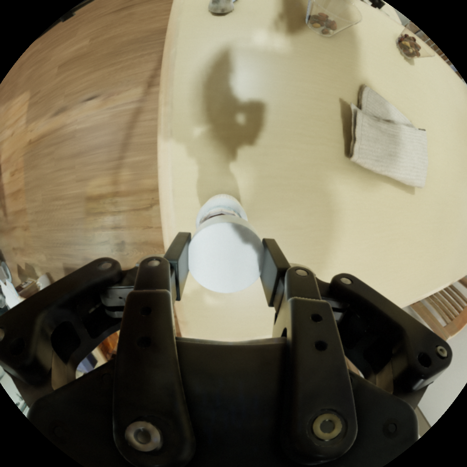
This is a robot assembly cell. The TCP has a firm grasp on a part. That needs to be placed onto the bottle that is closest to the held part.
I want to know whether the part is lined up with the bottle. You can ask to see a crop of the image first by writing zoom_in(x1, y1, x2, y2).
zoom_in(170, 170, 280, 280)
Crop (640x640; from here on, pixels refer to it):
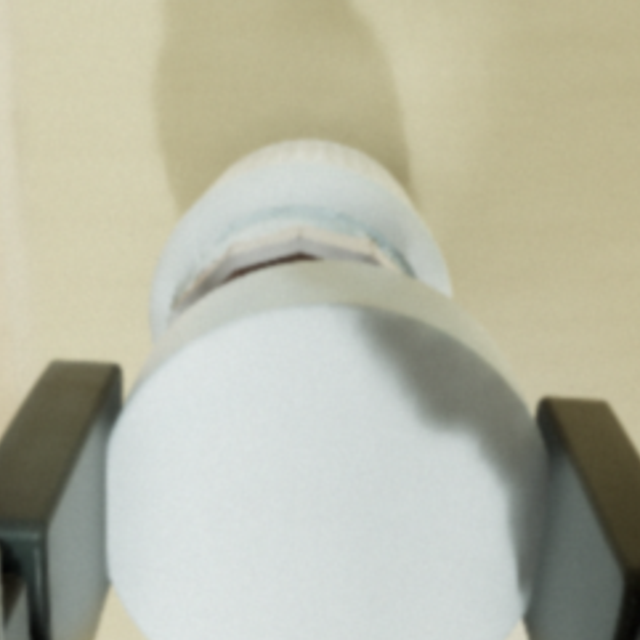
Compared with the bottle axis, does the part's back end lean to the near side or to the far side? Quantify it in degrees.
2.7° to the far side
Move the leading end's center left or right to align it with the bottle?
Left
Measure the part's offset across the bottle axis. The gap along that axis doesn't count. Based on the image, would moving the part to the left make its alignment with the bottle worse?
No
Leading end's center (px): (326, 460)
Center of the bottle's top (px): (301, 378)
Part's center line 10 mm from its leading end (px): (325, 499)
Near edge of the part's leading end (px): (332, 258)
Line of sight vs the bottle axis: 16.4°
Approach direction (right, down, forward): [-0.04, -0.27, 0.96]
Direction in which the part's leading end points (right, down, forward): [-0.03, -0.32, 0.95]
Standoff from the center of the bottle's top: 30.7 mm
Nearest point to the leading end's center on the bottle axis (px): (296, 458)
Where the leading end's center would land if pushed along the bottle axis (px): (325, 379)
